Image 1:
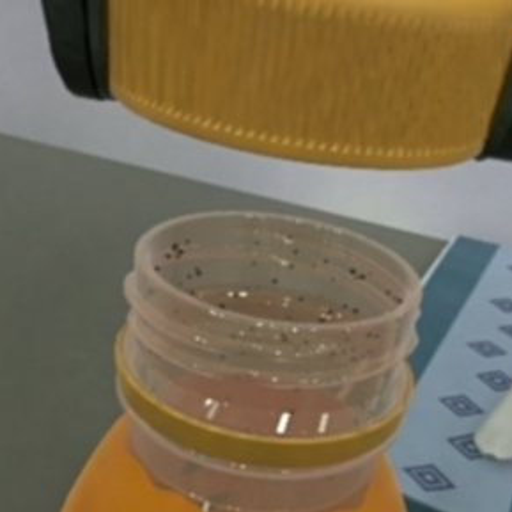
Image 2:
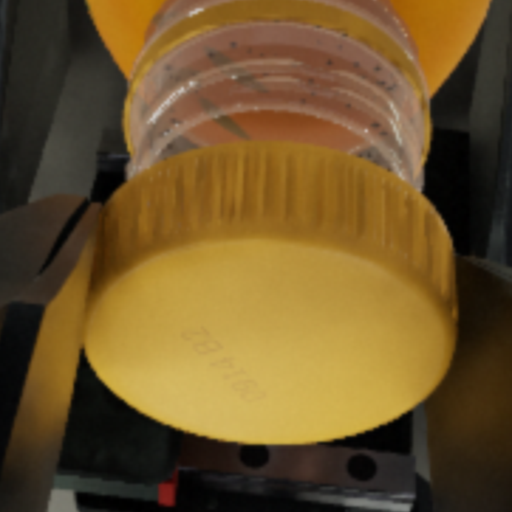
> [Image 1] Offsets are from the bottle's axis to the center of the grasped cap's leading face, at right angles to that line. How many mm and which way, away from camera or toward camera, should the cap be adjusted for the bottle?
5 mm toward the camera.
